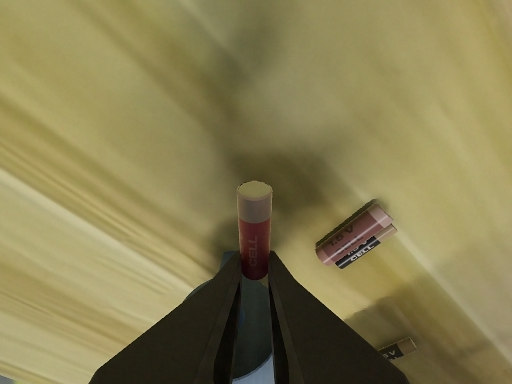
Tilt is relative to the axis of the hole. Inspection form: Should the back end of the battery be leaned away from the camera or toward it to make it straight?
The back end should be leaned 6° away from the camera.
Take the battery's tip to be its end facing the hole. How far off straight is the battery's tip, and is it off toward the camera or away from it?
6°, away from the camera
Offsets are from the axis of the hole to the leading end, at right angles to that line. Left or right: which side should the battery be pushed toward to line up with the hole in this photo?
left
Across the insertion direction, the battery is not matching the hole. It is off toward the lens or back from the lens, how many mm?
Back from the lens, 11 mm.
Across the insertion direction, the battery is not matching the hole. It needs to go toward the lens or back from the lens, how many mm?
Toward the lens, 11 mm.
